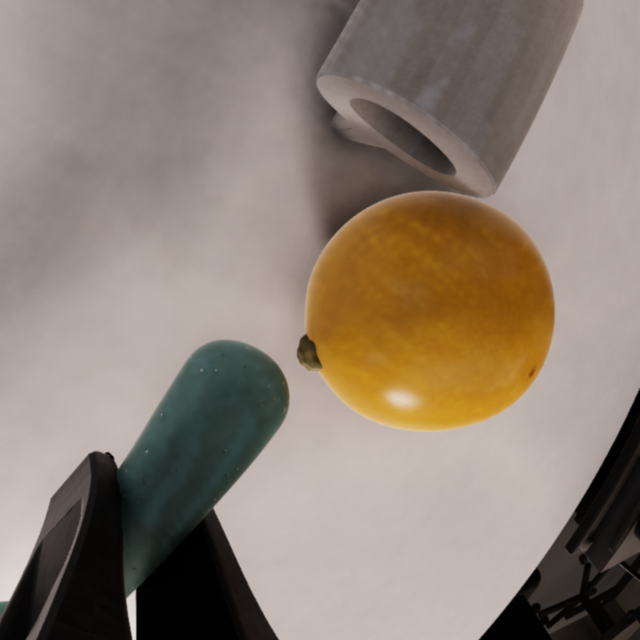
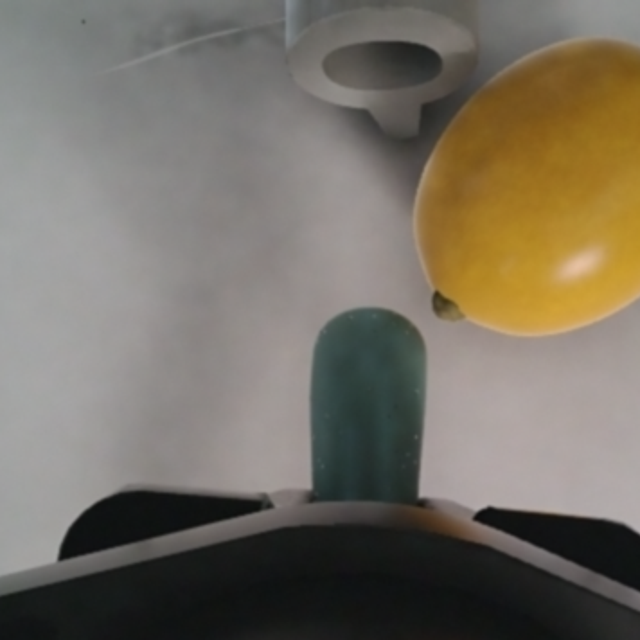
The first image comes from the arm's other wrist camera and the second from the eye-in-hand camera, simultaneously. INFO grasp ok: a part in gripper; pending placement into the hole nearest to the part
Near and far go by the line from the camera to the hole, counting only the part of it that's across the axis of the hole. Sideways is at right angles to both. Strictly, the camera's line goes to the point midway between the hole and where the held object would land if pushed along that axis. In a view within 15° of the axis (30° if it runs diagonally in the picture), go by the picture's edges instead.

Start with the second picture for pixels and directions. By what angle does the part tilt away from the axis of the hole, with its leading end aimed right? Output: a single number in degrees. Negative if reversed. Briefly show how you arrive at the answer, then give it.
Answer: Leading end at [373, 308]
30 mm back along its center line: [364, 450]
If it were straight, that would be at [373, 450]
The difference has a component of 8.8 px left
At about 4.73 px/mm, that's 8.8 / 4.73 = 1.9 mm
Its rear end leans asin(1.9 / 30) = 4° that way, so its leading end points right
Answer: 4

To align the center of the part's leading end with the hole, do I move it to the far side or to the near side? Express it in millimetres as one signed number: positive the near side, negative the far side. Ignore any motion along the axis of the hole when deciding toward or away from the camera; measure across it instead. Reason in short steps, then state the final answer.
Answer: The second picture: leading end at [373, 308], hole at [382, 66]
The first picture: leading end at [264, 353], hole at [404, 137]
Let g be the gap along the axis, d the offset away from the second picture's camera, and s the offset to the right in the second picture
s ≈ -2.0 mm
In the second picture it looks 44.9 mm out along the axis: 0.89 g + 0.45 d = 44.9
In the first picture it looks -0.5 mm across the axis (right is positive): -0.52 d + 0.86 s = -0.5
Solving: g = 51.6 mm, d = -2.3 mm
Answer: -2.3

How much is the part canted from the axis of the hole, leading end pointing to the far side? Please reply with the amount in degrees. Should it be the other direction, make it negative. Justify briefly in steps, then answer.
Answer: If it were straight, the part would be seen about 81° from end-on
It's seen about 78° from end-on
Its rear end leans 81 - 78 = 3° to the near side, so its leading end points to the far side
Answer: 3
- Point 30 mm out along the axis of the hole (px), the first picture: [327, 264]
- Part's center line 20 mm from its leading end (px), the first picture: [206, 429]
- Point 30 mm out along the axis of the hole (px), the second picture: [382, 209]
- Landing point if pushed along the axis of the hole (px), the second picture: [373, 61]
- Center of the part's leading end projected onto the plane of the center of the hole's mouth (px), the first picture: [404, 132]

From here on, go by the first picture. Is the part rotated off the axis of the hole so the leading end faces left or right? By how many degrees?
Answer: Right, 1°
